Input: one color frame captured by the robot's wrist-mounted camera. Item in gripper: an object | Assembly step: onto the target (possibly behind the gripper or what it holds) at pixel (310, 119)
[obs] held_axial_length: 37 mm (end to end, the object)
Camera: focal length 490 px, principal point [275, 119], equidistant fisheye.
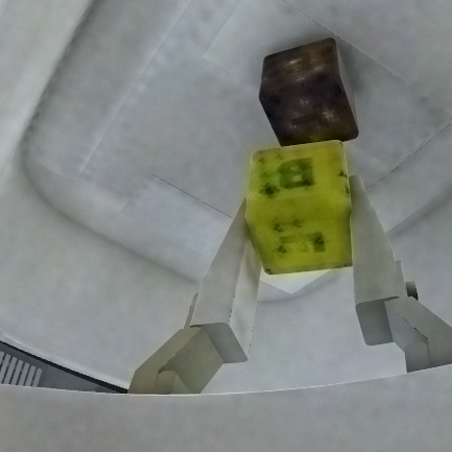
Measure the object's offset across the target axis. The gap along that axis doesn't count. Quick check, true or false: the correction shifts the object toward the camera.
True
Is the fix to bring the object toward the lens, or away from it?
Toward the lens, 10.4 mm.
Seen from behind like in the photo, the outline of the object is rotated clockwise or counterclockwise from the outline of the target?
clockwise
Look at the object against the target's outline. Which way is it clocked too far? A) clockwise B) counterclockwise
A
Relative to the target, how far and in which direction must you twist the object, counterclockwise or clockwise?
Twist it 9° counterclockwise.
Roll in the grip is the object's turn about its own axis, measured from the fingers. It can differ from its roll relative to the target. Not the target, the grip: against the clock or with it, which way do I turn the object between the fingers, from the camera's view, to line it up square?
against
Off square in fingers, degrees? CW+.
+6°
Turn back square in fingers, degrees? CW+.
-6°
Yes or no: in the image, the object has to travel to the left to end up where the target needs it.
No
